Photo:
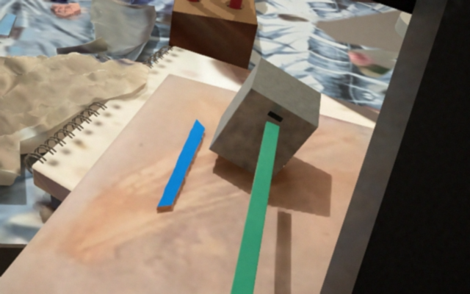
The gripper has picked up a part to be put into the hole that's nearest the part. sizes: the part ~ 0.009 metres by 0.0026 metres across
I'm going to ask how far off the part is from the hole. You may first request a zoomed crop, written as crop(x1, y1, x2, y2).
crop(220, 90, 320, 190)
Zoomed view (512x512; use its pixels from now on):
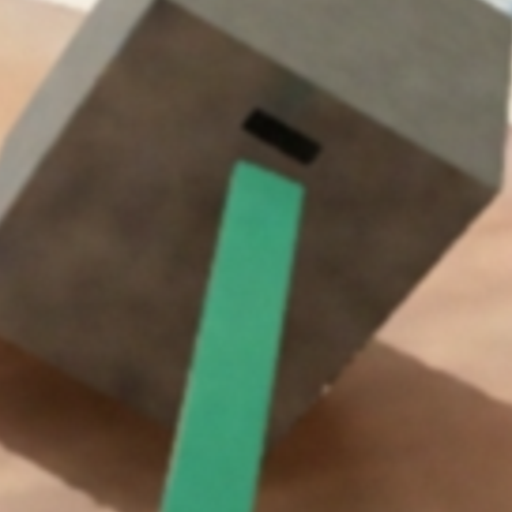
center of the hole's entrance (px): [281, 137]
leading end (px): [268, 179]
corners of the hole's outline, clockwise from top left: [255, 106], [324, 146], [308, 167], [239, 127]
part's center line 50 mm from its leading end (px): [234, 360]
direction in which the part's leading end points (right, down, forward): [0.14, -0.43, 0.89]
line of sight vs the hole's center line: 34 degrees
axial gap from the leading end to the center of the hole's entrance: 6.4 mm
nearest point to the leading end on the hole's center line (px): [275, 165]
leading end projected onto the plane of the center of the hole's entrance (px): [274, 151]
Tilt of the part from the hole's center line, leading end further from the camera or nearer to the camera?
further
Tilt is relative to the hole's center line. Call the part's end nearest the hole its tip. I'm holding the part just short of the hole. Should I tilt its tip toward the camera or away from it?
Toward the camera.
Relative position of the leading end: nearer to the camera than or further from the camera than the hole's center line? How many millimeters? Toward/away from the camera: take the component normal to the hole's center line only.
further, 2.4 mm
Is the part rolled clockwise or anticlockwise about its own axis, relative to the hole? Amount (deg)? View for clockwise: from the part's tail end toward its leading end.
anticlockwise, 11 degrees
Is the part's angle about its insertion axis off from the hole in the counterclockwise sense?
Yes.
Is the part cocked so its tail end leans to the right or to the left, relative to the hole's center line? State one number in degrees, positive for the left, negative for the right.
-1
